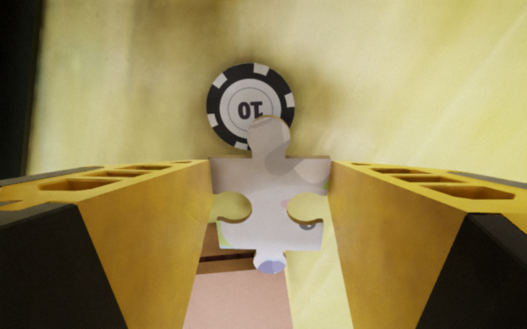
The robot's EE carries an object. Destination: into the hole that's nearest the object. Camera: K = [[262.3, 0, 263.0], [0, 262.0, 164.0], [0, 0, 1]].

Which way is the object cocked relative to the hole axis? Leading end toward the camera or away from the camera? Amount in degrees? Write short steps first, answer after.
Leading end at (270, 271)
50 mm back along its center line: (269, 172)
If it were straight, that would be at (251, 173)
The difference has a component of 2.4 px toward the camera
At about 1.45 px/mm, that's 2.4 / 1.45 = 1.7 mm
Its back end leans asin(1.7 / 50) = 2° that way, so its leading end points away from the camera
Answer: 2° away

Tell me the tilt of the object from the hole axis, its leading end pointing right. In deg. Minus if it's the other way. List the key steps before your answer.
Leading end at (270, 271)
50 mm back along its center line: (269, 172)
If it were straight, that would be at (251, 173)
The difference has a component of 16.7 px right
At about 2.83 px/mm, that's 16.7 / 2.83 = 5.9 mm
Its back end leans asin(5.9 / 50) = 7° that way, so its leading end points left
Answer: -7

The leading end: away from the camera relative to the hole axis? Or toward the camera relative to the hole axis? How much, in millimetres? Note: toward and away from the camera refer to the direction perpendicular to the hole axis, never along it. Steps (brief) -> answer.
Leading end at (270, 271), hole at (221, 257)
Gap along the axis ≈ 1.8 mm
Pushed straight in, it lands at (270, 274)
Its miss has a component of 30.2 px toward the camera
Scale that way ≈ 1.67 px/mm
Offset = 30.2 / 1.67 = 18.1 mm
Answer: 18.1 mm toward

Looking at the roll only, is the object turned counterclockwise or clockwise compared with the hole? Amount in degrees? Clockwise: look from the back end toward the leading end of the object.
2° clockwise

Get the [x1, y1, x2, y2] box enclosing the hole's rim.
[179, 251, 264, 264]

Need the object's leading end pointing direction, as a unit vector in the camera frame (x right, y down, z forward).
[0.02, 0.88, 0.47]

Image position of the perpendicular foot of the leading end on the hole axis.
(221, 255)
